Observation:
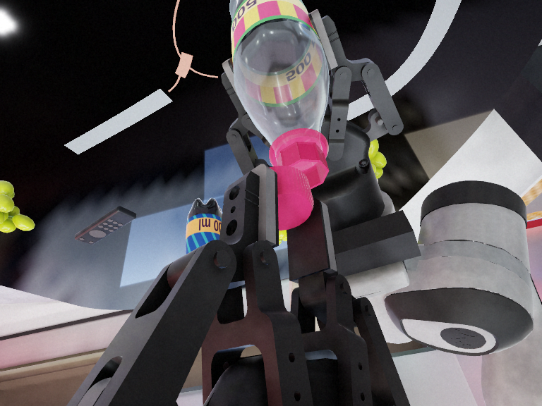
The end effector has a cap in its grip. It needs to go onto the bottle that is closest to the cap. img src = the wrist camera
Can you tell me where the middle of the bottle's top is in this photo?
(304, 176)
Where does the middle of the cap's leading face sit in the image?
(278, 188)
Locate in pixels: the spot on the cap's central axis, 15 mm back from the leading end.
(282, 211)
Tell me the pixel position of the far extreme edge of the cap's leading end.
(282, 206)
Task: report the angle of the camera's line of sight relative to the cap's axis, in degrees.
47°
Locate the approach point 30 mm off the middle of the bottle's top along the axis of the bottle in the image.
(316, 227)
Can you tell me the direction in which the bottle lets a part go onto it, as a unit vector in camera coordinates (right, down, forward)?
[-0.12, -0.80, 0.58]
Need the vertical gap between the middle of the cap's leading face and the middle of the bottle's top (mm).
4.2 mm
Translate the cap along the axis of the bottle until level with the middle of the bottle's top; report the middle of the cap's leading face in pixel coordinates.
(277, 181)
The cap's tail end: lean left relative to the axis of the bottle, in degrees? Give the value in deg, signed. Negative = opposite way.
-1
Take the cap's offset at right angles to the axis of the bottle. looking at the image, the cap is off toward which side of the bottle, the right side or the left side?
the left side
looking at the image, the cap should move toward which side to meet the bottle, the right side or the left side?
the right side
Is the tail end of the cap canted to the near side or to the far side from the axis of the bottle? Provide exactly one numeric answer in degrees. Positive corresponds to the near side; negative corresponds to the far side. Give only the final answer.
4
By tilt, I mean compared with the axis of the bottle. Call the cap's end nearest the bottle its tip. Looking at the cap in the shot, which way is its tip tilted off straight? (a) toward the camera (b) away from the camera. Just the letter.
b
